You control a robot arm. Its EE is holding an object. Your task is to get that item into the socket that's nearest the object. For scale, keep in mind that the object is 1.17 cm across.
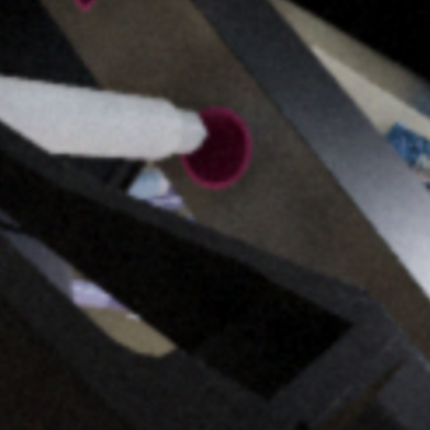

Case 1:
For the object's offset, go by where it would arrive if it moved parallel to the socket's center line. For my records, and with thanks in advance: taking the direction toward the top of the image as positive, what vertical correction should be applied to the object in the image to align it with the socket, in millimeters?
-3 mm

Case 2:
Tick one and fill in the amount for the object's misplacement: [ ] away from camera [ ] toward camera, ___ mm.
Away from camera, 3 mm

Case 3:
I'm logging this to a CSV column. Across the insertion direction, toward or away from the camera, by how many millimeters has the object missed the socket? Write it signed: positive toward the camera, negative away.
-3
